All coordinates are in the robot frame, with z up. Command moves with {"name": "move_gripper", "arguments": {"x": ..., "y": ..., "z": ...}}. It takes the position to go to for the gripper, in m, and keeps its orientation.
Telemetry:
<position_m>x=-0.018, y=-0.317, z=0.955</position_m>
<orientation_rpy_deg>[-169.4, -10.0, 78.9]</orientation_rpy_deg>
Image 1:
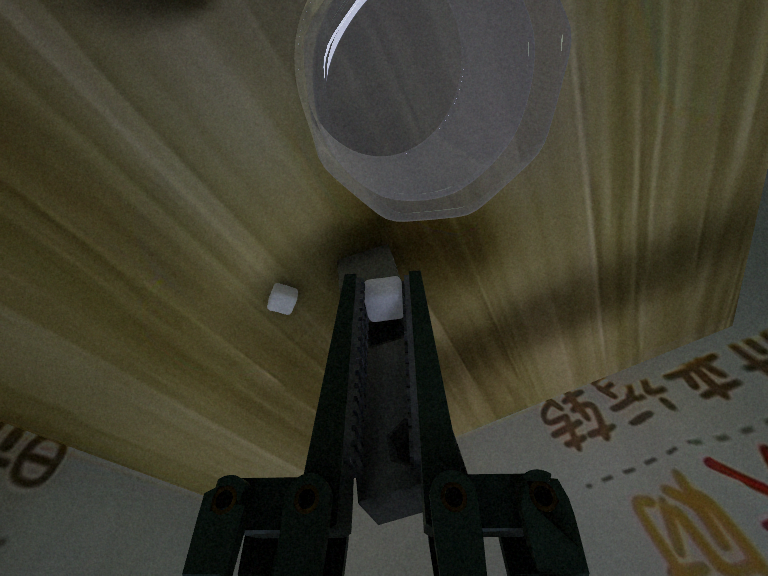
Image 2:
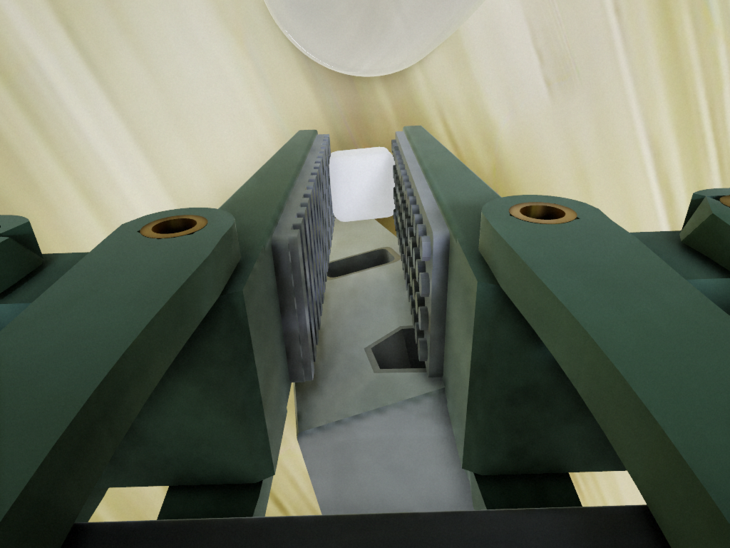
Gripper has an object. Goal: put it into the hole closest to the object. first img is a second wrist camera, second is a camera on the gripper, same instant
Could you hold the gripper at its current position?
{"name": "move_gripper", "arguments": {"x": -0.018, "y": -0.317, "z": 0.955}}

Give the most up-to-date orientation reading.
[-169.4, -10.0, 78.9]
